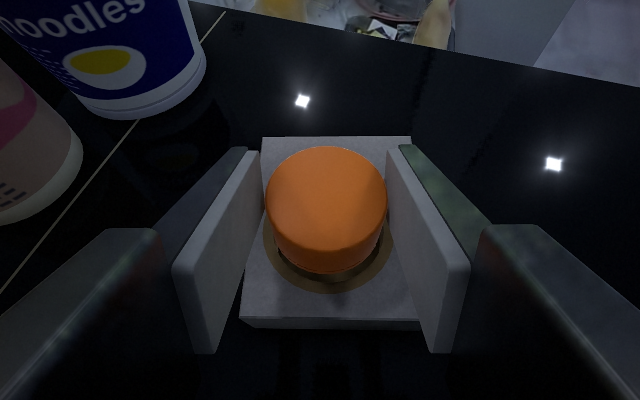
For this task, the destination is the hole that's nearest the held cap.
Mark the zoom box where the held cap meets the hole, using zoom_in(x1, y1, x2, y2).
zoom_in(210, 130, 430, 350)
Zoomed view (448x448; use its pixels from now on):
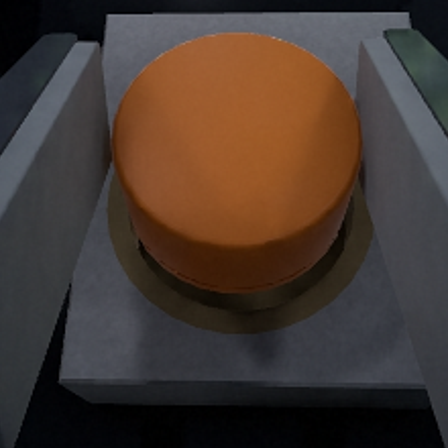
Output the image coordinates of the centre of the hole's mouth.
[240, 198]
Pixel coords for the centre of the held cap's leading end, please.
[236, 187]
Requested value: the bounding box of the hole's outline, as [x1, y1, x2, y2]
[127, 102, 353, 310]
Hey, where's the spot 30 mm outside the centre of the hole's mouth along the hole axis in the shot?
[237, 102]
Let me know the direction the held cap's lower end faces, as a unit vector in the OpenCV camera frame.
[0.02, 0.48, 0.87]
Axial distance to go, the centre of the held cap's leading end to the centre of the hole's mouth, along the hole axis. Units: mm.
11.1 mm
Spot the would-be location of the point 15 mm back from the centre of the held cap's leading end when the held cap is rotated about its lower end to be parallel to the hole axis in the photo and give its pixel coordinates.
[234, 139]
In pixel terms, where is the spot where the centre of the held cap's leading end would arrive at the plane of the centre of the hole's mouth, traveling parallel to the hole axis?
[238, 215]
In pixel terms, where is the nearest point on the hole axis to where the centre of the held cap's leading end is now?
[239, 169]
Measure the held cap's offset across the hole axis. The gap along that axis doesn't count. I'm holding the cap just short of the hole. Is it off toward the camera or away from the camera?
It's off toward the camera.
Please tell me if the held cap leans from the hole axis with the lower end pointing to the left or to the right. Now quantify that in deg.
left, 1°
